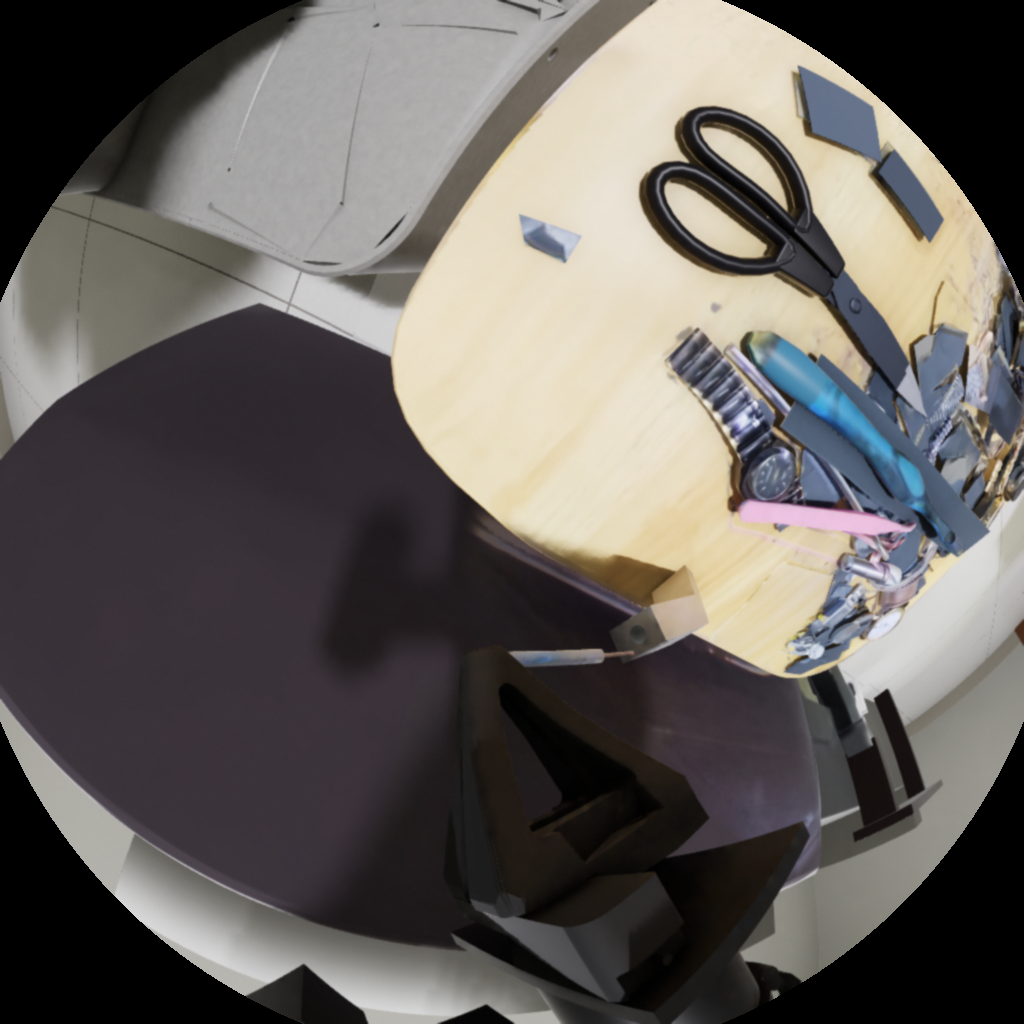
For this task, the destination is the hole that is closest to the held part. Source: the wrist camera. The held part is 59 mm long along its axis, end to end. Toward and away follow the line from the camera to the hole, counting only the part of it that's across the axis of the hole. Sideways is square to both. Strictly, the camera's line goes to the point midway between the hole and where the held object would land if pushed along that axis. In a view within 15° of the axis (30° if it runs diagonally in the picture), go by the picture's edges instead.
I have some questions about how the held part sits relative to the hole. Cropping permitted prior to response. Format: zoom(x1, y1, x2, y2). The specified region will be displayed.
zoom(550, 600, 710, 760)
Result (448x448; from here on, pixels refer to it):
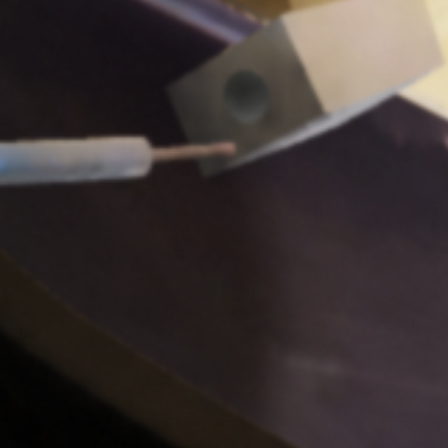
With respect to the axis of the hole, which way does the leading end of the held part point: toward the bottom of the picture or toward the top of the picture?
down
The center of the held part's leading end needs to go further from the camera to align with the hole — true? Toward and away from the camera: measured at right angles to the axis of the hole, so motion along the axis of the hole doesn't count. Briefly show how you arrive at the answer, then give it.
Leading end at [231, 149], hole at [245, 96]
Gap along the axis ≈ 9.7 mm
Pushed straight in, it lands at [270, 134]
Its miss has a component of 12.2 px nearer to the camera
Scale that way ≈ 5.48 px/mm
Offset = 12.2 / 5.48 = 2.2 mm
Answer: yes
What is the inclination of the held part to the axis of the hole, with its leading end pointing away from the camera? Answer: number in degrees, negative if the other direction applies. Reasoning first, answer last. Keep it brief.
Leading end at [231, 149]
30 mm back along its center line: [34, 161]
If it were straight, that would be at [83, 198]
The difference has a component of 49.1 px further from the camera
At about 5.53 px/mm, that's 49.1 / 5.53 = 8.9 mm
Its tail end leans asin(8.9 / 30) = 17° that way, so its leading end points nearer to the camera
Answer: -17
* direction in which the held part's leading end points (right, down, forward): [0.96, 0.10, 0.26]
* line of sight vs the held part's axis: 56°
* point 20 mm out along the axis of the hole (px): [160, 121]
